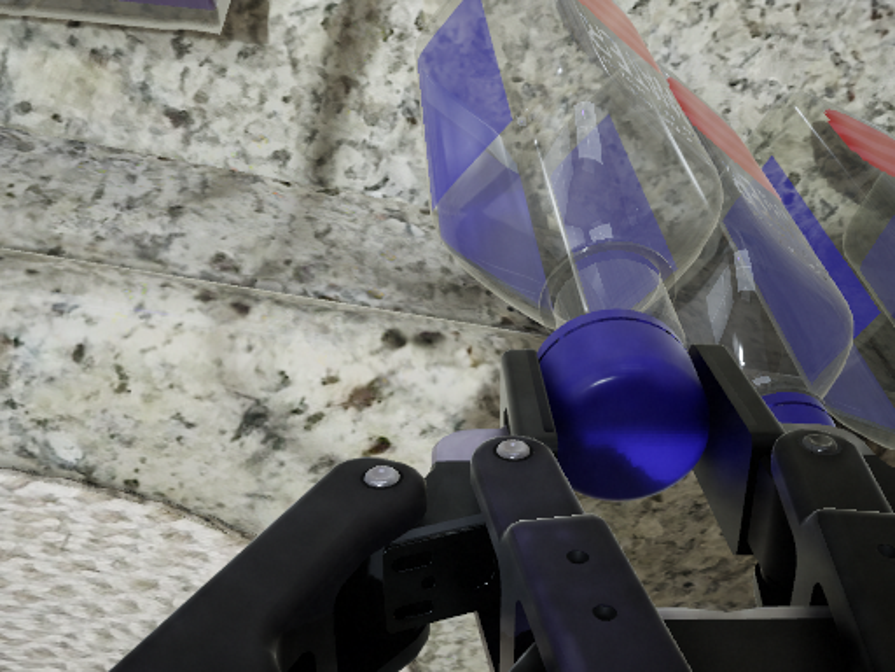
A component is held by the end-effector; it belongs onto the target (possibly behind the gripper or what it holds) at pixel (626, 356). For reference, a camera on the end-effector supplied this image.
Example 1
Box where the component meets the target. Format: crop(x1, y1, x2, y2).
crop(380, 190, 730, 540)
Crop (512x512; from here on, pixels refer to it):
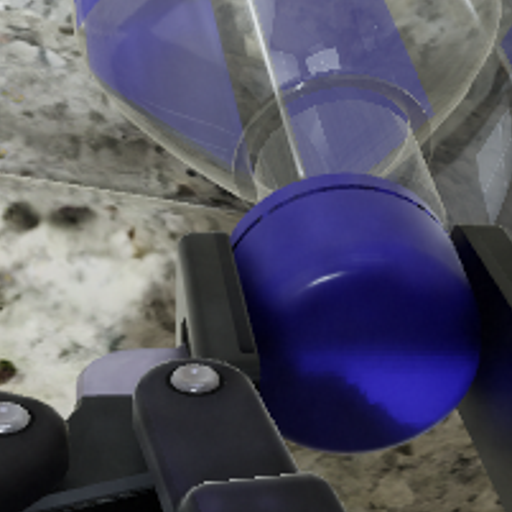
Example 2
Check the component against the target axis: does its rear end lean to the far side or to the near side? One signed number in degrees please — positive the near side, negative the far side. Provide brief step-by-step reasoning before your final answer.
Leading end at (333, 276)
20 mm back along its center line: (361, 367)
If it were straight, that would be at (367, 391)
The difference has a component of 22.1 px to the near side
At about 5.49 px/mm, that's 22.1 / 5.49 = 4.0 mm
Its rear end leans asin(4.0 / 20) = 12° that way, so its leading end points to the far side
Answer: 12
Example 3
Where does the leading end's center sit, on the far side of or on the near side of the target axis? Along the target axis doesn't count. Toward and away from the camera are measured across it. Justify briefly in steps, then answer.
Leading end at (333, 276), target at (359, 242)
Gap along the axis ≈ 17.0 mm
Pushed straight on, it lands at (309, 192)
Its miss has a component of 62.0 px to the near side
Scale that way ≈ 5.09 px/mm
Offset = 62.0 / 5.09 = 12.2 mm
Answer: Near side
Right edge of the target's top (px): (446, 216)
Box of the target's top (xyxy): [272, 174, 447, 304]
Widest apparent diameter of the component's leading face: 237 px
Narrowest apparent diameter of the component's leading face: 195 px
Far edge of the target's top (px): (377, 300)
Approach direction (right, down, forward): [-0.07, -0.65, 0.75]
